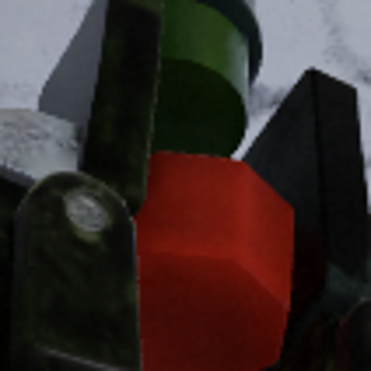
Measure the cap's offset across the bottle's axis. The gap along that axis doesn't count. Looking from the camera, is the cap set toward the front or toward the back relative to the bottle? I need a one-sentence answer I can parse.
It is set toward the back.

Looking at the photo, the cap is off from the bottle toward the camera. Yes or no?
No

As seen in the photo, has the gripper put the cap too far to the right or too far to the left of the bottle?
It has put it too far to the right.
